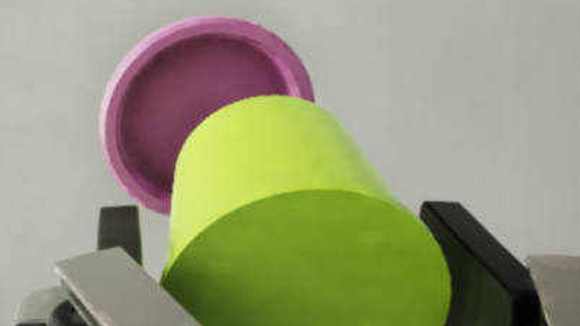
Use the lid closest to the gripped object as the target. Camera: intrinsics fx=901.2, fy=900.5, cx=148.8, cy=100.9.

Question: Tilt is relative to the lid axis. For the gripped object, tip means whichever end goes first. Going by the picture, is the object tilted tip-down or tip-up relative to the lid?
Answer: tip-up
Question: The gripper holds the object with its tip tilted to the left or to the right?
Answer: The tip is tilted to the right.
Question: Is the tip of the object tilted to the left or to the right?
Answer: The tip is tilted to the right.
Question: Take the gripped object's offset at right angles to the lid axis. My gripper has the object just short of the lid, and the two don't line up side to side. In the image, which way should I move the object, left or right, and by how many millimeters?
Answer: Left, 7.1 mm
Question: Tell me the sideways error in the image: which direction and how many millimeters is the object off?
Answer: Right, 7.1 mm
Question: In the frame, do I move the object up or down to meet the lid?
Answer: up
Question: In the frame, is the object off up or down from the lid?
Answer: down
